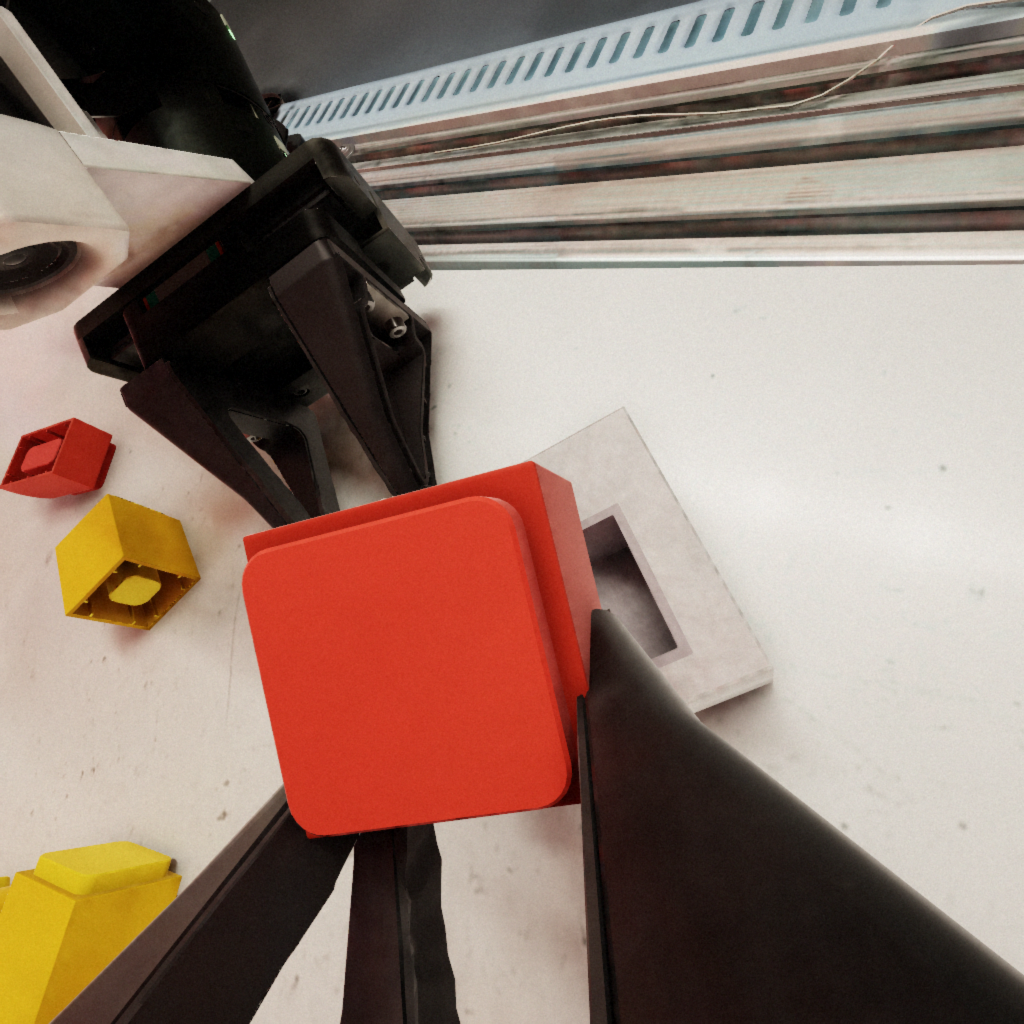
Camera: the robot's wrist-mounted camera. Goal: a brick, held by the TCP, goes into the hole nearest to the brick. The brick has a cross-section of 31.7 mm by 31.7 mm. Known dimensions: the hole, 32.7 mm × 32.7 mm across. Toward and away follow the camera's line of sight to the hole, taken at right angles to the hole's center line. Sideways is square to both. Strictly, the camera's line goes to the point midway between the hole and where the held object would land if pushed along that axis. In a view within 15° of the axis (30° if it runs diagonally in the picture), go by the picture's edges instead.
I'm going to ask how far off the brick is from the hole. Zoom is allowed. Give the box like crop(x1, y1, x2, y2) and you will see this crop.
crop(180, 434, 770, 1024)
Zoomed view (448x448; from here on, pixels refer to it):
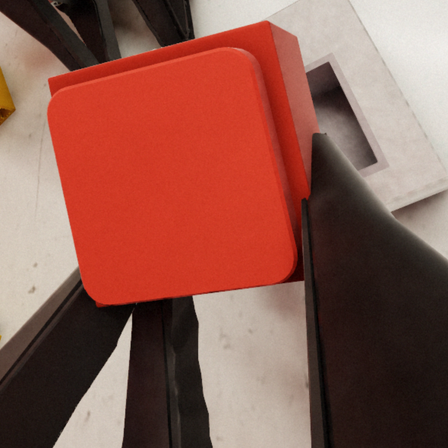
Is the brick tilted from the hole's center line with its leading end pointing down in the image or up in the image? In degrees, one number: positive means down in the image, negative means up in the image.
-13
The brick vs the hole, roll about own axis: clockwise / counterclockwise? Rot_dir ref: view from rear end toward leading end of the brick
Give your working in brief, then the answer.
Across its leading end, its midline runs from [227, 53] to [260, 193]
Matched to the hole, that would run from [212, 58] to [275, 189]
So it's rolled about 13° clockwise
Final answer: clockwise
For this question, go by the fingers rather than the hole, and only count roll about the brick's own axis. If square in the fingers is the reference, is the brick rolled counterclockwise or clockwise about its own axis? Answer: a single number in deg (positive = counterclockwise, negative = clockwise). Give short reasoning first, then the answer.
Across its leading end, its midline runs from [227, 53] to [260, 193]
Square in the fingers, that would run from [213, 58] to [275, 189]
So it's rolled about 13° clockwise
Final answer: -13
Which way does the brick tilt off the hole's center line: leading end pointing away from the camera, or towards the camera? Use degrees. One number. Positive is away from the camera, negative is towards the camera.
22
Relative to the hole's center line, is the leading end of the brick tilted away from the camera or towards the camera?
away
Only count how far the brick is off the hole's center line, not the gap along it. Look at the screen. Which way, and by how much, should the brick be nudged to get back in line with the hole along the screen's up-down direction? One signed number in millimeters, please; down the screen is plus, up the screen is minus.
-5.3 mm
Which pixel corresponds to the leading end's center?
[243, 122]
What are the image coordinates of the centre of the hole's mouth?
[300, 132]
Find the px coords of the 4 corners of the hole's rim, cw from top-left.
[237, 107], [328, 61], [378, 162], [270, 208]
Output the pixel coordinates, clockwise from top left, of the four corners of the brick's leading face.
[162, 69], [296, 35], [332, 181], [193, 205]
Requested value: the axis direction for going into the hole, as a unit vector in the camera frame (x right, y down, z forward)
[0.41, 0.36, 0.84]
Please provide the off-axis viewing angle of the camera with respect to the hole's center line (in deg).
21 deg
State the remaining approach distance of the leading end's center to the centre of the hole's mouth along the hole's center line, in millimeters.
34.0 mm
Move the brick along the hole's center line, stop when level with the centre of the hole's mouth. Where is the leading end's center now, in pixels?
[293, 149]
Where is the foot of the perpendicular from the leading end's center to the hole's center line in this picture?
[253, 100]
